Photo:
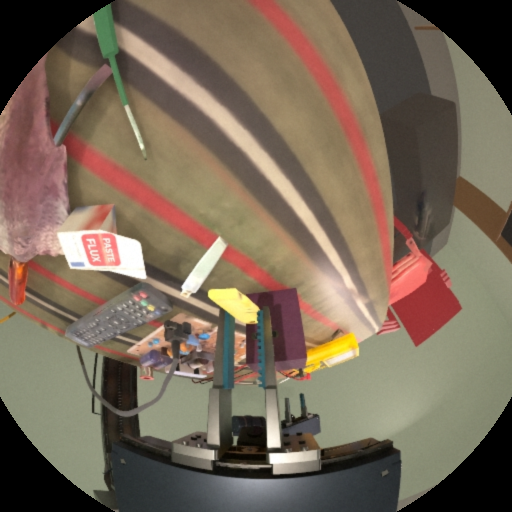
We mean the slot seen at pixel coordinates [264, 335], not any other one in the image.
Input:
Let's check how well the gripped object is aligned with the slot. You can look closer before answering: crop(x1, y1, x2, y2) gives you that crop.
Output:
crop(190, 250, 300, 360)
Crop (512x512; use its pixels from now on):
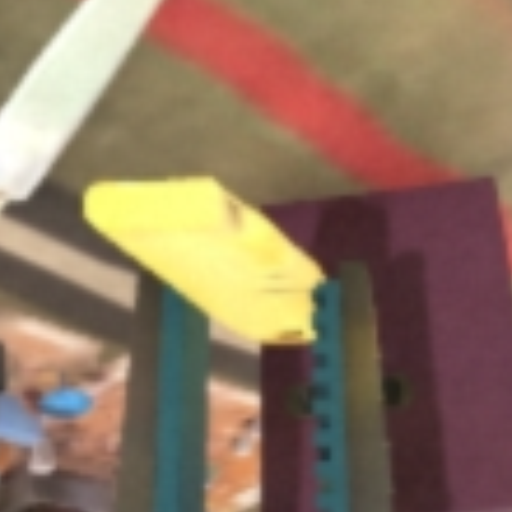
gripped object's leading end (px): [302, 331]
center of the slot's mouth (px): [348, 396]
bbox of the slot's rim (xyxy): [296, 377, 402, 414]
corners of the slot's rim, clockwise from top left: [296, 387], [400, 377], [402, 404], [297, 414]
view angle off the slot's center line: 22 deg
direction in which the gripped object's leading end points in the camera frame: [0.15, 0.44, 0.88]
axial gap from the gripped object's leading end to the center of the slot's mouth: 20 mm
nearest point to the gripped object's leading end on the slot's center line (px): [333, 357]
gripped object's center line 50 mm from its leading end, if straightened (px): [239, 179]
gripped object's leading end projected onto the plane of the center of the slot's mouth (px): [320, 372]

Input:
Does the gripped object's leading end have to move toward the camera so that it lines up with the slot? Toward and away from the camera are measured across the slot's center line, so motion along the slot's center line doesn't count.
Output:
yes

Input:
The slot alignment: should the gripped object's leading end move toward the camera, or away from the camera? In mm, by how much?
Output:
toward, 7 mm

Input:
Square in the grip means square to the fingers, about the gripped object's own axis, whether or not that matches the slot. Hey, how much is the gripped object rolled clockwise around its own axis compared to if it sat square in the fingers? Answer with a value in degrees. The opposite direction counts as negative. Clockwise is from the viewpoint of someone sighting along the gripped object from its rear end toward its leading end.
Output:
-1

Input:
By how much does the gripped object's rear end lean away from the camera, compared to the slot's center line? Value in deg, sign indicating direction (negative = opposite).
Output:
-16

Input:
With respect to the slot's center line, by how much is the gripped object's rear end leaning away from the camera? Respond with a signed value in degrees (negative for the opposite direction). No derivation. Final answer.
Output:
-16
